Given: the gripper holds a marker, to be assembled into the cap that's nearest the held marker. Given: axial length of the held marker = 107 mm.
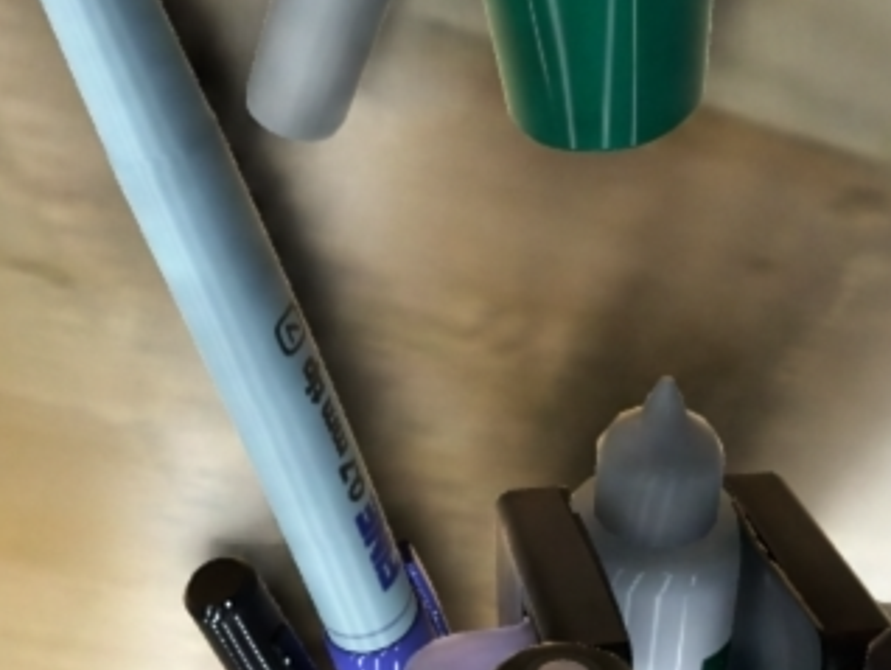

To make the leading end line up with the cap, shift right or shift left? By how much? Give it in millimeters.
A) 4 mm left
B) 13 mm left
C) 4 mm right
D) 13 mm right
A
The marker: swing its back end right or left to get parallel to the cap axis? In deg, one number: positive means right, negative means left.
+7
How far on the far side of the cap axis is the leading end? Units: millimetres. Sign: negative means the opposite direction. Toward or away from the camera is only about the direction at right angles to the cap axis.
-2
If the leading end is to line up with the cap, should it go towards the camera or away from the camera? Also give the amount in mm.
away, 2 mm
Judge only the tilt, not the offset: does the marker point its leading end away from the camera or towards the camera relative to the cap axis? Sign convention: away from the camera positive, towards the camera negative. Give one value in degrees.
+11
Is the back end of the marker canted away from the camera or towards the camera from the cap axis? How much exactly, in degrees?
towards, 11°
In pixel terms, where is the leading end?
(667, 378)
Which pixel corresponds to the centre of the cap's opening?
(604, 96)
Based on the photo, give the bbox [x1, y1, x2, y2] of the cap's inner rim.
[517, 48, 694, 147]
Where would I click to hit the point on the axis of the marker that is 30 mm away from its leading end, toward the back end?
(640, 626)
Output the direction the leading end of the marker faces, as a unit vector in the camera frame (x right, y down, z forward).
[-0.06, -0.81, -0.59]
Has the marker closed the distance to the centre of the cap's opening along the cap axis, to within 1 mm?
no
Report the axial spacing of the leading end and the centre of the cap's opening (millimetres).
29 mm
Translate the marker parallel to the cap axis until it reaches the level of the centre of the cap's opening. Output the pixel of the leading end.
(658, 107)
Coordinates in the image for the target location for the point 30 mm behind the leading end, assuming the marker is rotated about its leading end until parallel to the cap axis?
(674, 588)
